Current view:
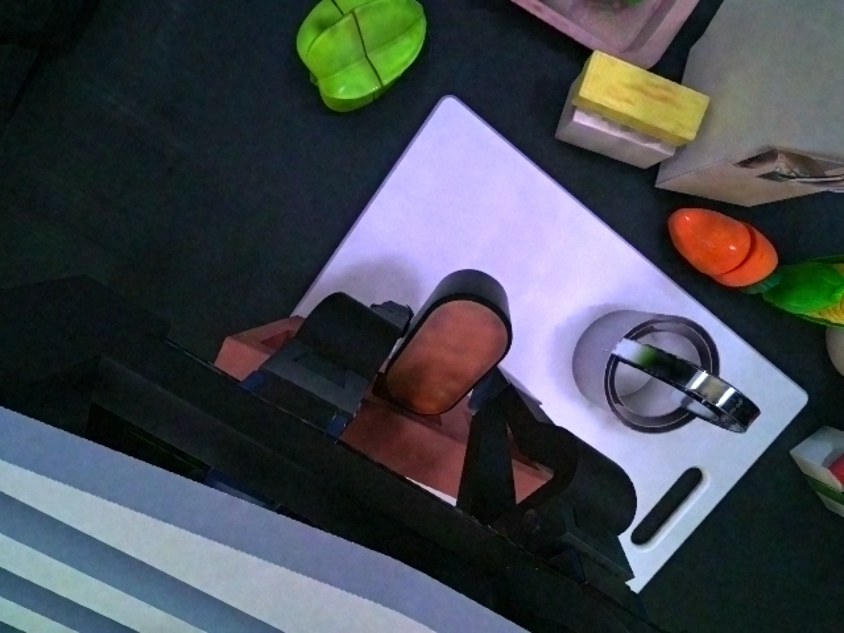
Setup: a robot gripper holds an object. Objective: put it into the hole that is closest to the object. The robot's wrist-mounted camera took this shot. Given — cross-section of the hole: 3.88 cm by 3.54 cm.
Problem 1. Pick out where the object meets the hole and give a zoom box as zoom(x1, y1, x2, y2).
zoom(300, 260, 530, 490)
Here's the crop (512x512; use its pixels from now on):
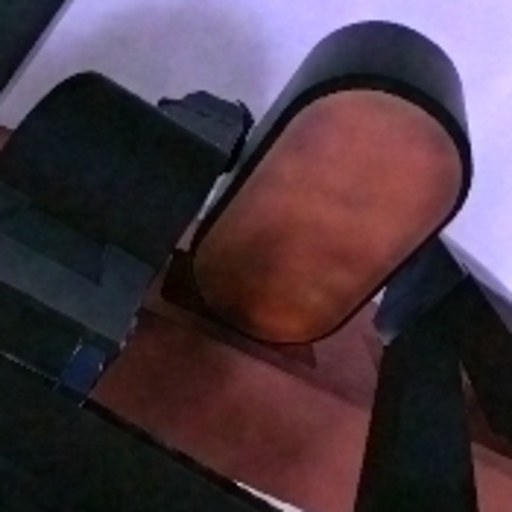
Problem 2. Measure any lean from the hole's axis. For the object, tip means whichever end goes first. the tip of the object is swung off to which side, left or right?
left
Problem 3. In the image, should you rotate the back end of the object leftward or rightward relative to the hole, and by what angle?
Leftward, 10°
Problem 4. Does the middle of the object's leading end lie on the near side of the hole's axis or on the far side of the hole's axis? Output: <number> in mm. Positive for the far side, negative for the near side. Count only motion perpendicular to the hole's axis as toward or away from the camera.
-2.9
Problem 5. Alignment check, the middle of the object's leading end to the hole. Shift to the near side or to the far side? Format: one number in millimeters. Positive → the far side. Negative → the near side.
2.9
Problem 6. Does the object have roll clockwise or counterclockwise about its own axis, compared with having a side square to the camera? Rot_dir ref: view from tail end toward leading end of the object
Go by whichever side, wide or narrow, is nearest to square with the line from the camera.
Counterclockwise
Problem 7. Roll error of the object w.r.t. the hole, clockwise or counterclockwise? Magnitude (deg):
Clockwise, 3°
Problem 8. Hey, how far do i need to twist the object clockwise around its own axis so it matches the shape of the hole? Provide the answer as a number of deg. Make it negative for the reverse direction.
-3
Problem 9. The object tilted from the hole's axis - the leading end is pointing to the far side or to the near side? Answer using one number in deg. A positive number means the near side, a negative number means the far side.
-23
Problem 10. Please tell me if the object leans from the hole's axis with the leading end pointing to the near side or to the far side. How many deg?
Far side, 23°
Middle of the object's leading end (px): [247, 280]
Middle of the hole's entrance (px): [240, 302]
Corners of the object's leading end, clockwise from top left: [237, 222], [286, 254], [259, 349], [198, 311]
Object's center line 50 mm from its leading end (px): [370, 133]
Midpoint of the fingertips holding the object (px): [320, 178]
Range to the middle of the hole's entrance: 16.3 cm
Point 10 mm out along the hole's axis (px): [258, 266]
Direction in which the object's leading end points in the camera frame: [-0.51, 0.71, 0.48]
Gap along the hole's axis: 6.7 mm
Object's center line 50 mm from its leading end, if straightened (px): [343, 94]
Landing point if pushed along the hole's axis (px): [234, 304]
